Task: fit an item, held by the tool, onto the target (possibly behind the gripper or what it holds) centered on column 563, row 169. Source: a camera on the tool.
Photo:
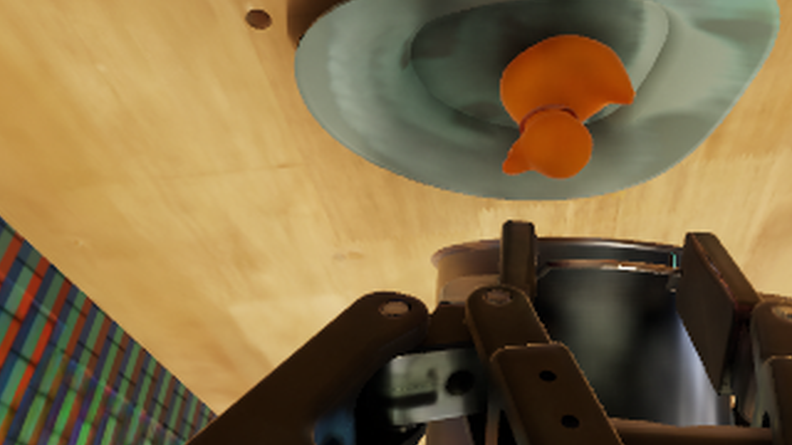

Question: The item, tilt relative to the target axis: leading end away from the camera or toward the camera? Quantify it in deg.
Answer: toward, 20.4°
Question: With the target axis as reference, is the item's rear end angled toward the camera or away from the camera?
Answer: away
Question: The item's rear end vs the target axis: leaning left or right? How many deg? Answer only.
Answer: left, 10.7°
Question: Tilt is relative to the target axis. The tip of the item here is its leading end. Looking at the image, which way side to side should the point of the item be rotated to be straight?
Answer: Left
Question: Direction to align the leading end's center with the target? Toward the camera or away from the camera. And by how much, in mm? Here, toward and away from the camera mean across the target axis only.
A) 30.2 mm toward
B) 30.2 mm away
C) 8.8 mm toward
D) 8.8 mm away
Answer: C
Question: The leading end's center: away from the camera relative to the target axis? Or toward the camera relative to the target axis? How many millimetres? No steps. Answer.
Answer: away, 8.8 mm
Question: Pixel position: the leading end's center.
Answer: (578, 265)
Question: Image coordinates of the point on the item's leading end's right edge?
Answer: (734, 270)
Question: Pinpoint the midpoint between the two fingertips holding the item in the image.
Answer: (604, 259)
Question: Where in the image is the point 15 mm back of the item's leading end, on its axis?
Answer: (578, 312)
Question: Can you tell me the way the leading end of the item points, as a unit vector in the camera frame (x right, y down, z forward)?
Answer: [0.05, -0.95, 0.30]
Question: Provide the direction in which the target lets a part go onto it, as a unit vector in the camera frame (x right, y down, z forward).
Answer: [-0.07, -0.77, 0.63]
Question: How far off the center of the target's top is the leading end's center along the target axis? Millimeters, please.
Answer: 33.4 mm
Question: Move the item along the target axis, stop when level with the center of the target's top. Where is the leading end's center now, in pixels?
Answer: (564, 184)
